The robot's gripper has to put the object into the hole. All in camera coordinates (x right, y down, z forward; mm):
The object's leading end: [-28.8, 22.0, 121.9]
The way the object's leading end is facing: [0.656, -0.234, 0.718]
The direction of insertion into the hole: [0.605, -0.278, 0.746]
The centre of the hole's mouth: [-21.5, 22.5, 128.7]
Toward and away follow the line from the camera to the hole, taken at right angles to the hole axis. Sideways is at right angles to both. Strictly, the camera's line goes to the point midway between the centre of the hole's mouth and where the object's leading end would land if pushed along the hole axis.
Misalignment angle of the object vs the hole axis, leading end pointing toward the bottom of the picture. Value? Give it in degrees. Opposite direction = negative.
4
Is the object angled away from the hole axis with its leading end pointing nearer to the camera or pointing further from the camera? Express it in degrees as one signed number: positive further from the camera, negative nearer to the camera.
-2
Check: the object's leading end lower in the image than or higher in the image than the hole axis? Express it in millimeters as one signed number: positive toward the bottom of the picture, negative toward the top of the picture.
-3.5
